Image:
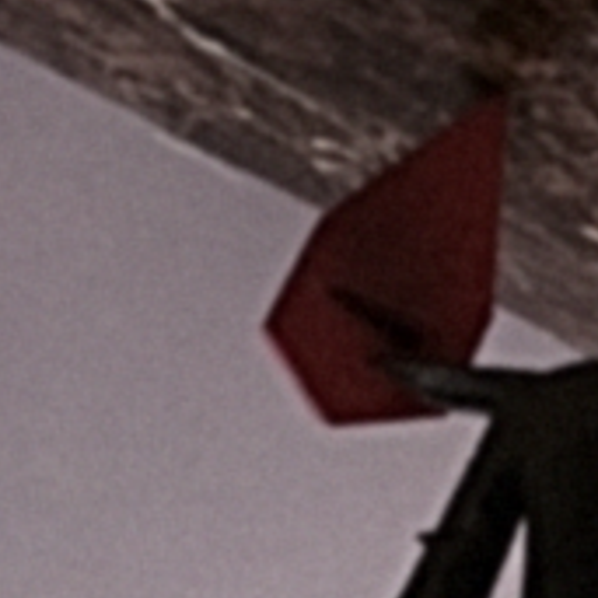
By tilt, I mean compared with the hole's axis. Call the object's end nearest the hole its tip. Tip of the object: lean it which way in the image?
Right
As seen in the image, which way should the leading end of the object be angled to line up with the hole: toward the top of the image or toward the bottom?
bottom
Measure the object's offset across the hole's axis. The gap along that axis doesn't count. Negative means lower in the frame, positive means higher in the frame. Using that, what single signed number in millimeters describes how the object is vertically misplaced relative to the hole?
-14.6 mm
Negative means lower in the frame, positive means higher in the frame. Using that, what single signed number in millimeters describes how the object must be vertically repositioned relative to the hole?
+14.6 mm
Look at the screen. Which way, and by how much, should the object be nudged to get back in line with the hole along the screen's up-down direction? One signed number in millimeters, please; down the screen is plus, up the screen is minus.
-14.6 mm
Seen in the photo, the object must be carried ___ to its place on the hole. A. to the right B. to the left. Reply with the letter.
B
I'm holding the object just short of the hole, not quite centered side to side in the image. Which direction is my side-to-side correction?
Leftward.
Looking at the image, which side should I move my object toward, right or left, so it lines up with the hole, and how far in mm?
Left, 5.3 mm
